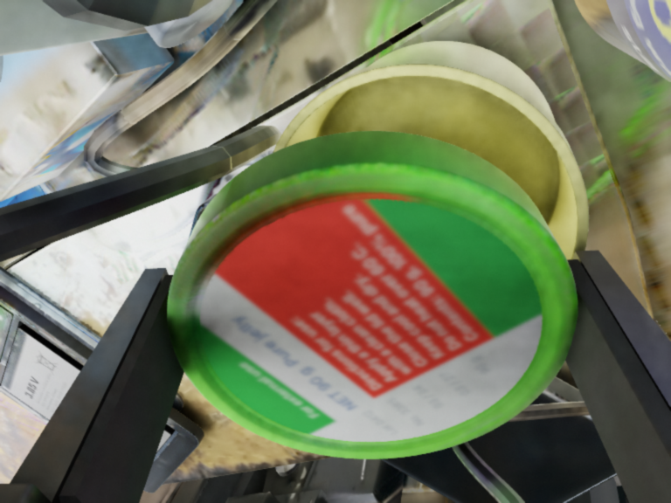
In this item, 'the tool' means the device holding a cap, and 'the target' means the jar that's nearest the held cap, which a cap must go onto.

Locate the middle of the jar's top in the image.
(409, 234)

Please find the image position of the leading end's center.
(366, 304)

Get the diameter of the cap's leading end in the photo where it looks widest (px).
372 px

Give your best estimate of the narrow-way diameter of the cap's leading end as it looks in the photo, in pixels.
284 px

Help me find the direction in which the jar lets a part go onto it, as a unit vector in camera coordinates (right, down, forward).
[0.29, -0.48, 0.83]

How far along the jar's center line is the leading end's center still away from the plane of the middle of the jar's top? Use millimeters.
11.7 mm

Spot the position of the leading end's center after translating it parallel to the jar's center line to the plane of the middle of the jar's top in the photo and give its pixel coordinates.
(379, 273)

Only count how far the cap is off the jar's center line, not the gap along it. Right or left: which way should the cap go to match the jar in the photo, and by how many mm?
Right, 3.0 mm

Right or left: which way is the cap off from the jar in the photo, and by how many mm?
Left, 3.0 mm

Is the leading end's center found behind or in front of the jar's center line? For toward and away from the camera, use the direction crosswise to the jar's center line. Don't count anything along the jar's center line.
behind

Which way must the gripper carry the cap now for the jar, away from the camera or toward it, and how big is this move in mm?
Toward the camera, 11.5 mm.

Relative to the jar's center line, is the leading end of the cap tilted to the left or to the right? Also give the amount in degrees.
left, 16 deg

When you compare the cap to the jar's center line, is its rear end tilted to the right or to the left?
right

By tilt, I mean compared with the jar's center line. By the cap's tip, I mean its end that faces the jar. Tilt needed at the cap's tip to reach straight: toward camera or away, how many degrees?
Away, 2°

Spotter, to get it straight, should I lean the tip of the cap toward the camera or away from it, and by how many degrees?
Away from the camera, 2°
